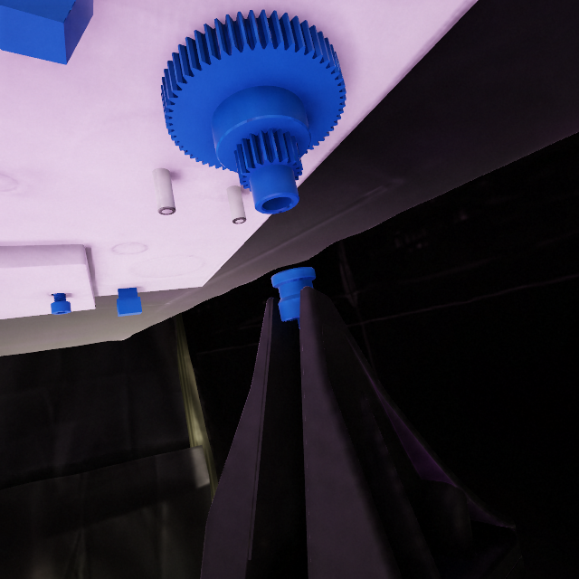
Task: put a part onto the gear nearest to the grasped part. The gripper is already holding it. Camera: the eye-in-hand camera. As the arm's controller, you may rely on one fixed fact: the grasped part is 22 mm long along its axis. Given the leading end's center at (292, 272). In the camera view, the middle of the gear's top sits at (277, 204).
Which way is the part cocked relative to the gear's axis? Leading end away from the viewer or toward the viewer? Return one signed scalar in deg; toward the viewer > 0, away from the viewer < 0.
1
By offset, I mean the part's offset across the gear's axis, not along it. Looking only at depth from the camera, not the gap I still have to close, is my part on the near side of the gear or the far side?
It's on the far side.
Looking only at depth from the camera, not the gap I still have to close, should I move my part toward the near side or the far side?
Toward the near side.
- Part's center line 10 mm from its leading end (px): (298, 302)
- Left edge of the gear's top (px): (255, 209)
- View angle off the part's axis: 79°
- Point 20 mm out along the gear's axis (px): (289, 261)
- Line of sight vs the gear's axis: 66°
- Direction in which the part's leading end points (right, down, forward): [-0.21, -0.97, 0.14]
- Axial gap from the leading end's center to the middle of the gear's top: 23.4 mm
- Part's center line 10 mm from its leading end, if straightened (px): (298, 302)
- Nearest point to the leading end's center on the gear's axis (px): (291, 271)
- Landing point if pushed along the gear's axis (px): (278, 206)
